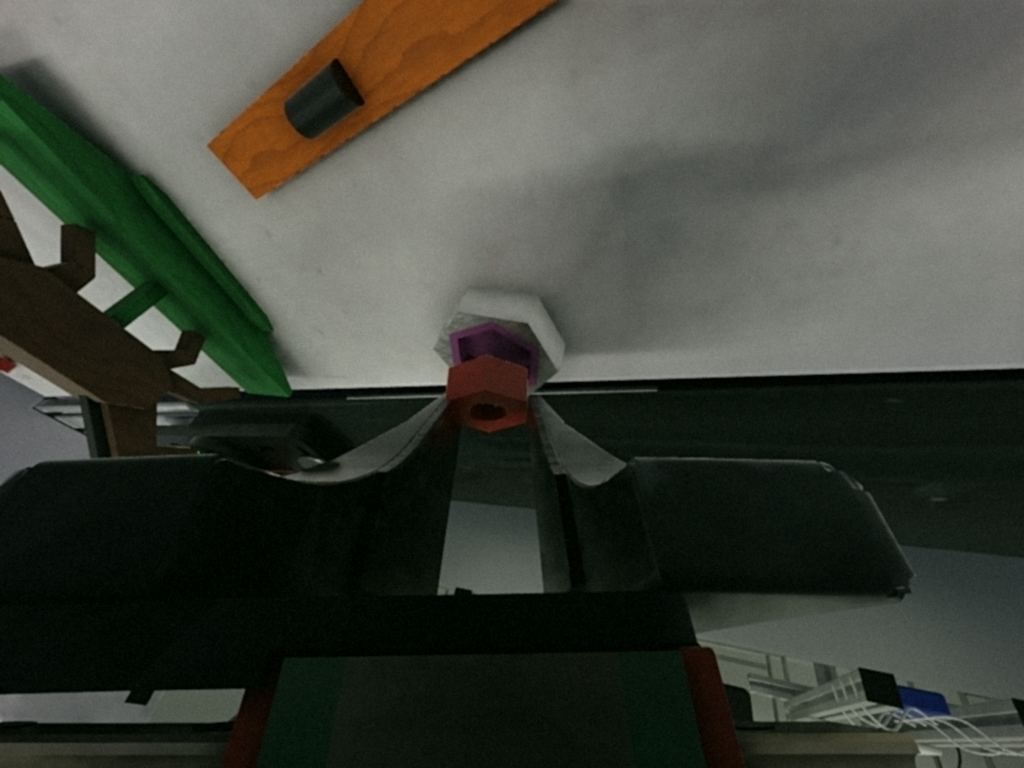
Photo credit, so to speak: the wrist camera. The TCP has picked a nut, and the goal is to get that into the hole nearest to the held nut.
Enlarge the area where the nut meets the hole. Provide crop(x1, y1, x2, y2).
crop(410, 290, 560, 440)
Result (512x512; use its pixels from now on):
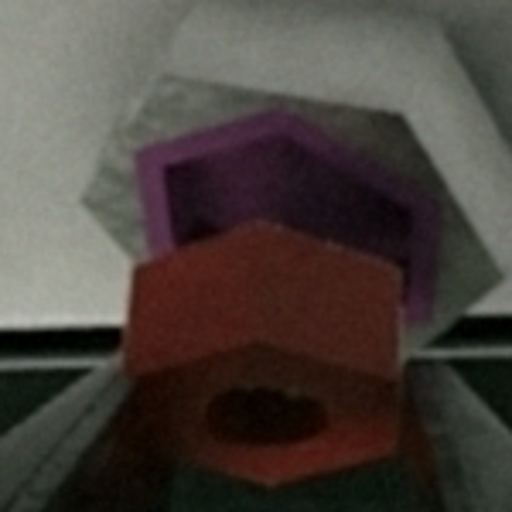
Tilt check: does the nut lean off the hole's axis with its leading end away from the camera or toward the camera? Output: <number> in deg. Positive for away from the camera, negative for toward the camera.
-4
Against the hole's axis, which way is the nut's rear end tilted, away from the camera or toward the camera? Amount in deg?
away, 4°
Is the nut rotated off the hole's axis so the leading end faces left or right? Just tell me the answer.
left
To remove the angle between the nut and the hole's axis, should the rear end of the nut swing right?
no
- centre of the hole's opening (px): (287, 238)
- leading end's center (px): (269, 306)
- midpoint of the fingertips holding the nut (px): (268, 342)
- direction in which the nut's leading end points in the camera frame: [0.00, -0.85, 0.52]
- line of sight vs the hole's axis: 50°
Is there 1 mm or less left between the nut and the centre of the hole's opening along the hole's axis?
no
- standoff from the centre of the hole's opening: 11 mm
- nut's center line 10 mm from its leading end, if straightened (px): (243, 377)
